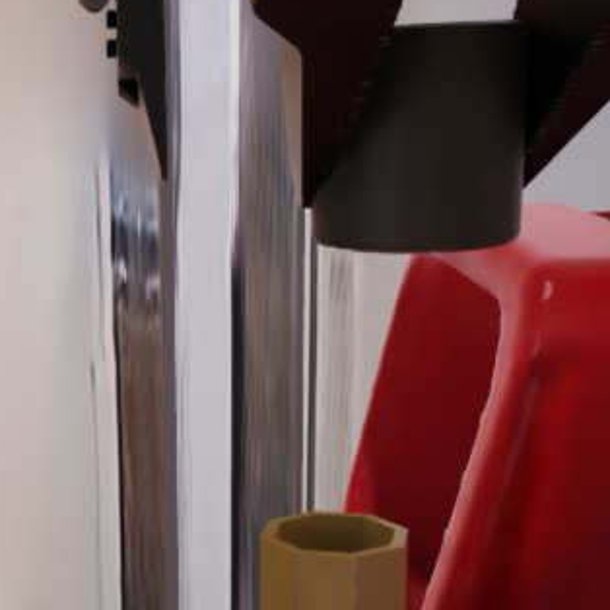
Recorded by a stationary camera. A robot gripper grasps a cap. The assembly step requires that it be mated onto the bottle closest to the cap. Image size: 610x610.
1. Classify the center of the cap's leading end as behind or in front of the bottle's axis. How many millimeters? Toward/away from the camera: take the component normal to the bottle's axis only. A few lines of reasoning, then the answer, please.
Bottom at (414, 241), bottle at (333, 533)
Gap along the axis ≈ 34.7 mm
Pushed straight on, it lands at (406, 543)
Its miss has a component of 7.1 px toward the viewer
Scale that way ≈ 2.73 px/mm
Offset = 7.1 / 2.73 = 2.6 mm
Answer: 2.6 mm in front

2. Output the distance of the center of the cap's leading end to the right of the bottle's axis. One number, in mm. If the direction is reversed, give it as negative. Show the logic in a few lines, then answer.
Bottom at (414, 241), bottle at (333, 533)
Gap along the axis ≈ 34.7 mm
Pushed straight on, it lands at (406, 543)
Its miss has a component of 73.1 px to the right
Scale that way ≈ 8.85 px/mm
Offset = 73.1 / 8.85 = 8.3 mm
Answer: 8.3

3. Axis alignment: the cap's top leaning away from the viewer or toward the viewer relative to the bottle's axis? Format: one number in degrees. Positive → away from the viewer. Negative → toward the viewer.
0
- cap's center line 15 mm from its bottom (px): (416, 101)
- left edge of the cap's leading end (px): (311, 243)
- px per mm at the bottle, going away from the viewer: 2.7
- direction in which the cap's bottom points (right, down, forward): [0.05, 0.97, 0.24]
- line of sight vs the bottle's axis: 72°
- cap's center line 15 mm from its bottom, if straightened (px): (417, 101)
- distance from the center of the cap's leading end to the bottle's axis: 8.7 mm
